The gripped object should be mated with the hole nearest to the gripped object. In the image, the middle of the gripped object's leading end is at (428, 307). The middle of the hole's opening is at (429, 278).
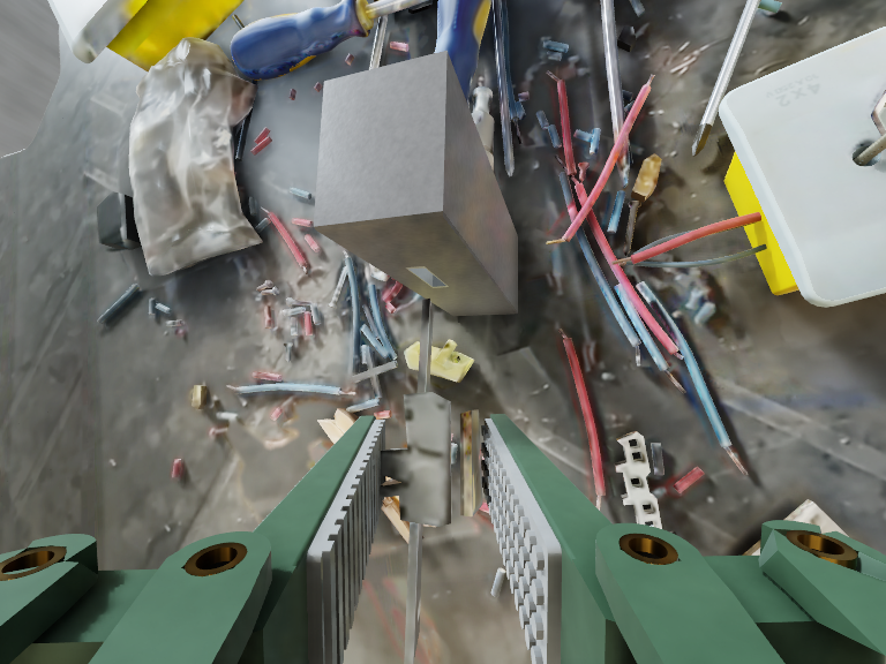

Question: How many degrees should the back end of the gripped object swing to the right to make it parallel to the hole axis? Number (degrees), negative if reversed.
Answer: 0
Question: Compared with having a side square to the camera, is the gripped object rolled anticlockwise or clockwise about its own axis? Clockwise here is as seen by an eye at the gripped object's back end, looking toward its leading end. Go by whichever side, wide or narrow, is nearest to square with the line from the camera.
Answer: anticlockwise
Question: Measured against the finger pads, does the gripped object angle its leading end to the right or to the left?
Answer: right
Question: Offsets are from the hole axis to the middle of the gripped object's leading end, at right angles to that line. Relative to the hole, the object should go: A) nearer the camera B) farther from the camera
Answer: A
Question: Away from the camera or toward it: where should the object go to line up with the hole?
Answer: Toward it
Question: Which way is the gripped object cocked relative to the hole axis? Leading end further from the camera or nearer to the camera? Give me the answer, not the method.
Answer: further
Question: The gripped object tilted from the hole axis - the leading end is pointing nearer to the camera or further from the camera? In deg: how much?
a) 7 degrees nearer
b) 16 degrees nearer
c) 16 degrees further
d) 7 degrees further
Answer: d
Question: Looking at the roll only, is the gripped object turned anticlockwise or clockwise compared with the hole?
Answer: clockwise
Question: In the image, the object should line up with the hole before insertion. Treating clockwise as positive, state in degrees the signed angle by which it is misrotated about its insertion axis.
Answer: +16°
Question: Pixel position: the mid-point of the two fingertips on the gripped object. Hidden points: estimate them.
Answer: (433, 456)
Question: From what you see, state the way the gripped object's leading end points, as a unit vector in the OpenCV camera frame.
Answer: [0.02, -0.97, 0.26]
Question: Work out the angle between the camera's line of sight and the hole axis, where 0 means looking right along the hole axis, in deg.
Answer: 74 degrees
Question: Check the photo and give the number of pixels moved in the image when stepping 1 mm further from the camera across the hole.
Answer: 0.8
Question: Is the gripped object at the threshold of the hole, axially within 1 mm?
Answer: no
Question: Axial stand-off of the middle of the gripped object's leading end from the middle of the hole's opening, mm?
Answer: 8.8 mm
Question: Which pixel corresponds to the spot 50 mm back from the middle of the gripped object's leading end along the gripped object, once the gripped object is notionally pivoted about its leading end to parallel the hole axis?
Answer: (423, 460)
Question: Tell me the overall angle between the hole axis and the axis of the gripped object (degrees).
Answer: 7 degrees
